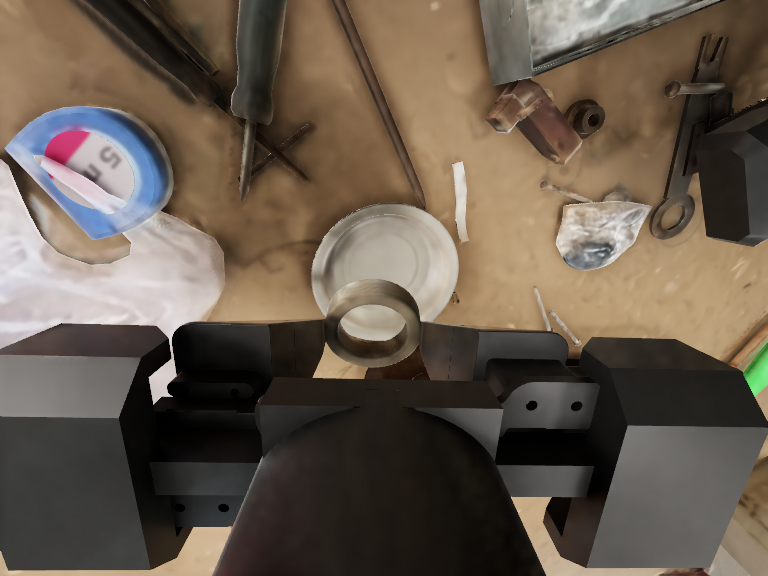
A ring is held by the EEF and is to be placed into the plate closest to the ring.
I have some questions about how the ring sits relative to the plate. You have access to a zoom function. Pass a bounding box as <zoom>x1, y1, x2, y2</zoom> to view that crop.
<zoom>110, 60, 510, 460</zoom>
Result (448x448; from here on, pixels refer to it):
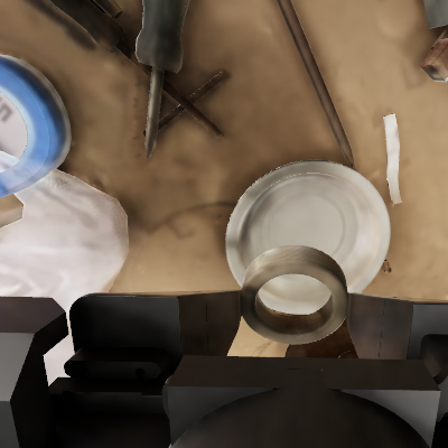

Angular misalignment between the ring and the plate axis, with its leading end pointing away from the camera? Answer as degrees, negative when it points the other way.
-4.0

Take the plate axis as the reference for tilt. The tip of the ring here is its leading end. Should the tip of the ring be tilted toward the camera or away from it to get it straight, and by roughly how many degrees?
Away from the camera, 4.0°

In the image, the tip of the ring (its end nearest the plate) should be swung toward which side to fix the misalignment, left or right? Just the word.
left

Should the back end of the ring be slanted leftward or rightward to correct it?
It should be slanted rightward.

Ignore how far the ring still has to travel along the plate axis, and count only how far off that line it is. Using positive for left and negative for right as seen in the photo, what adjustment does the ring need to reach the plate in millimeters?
-16.7 mm

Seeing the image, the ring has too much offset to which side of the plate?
The left

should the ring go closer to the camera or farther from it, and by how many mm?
farther from the camera, 10.5 mm

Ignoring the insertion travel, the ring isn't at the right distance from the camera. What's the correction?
Move it farther from the camera.
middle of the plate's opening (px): (311, 245)
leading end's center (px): (294, 287)
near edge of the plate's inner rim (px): (284, 172)
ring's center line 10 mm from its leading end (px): (294, 301)
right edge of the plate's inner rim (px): (384, 217)
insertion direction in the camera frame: [-0.18, -0.44, 0.88]
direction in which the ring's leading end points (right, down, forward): [-0.02, -0.55, 0.83]
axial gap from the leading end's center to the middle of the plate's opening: 5.59 cm
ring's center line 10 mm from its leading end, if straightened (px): (298, 299)
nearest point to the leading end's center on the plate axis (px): (333, 292)
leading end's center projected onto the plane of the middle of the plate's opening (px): (280, 240)
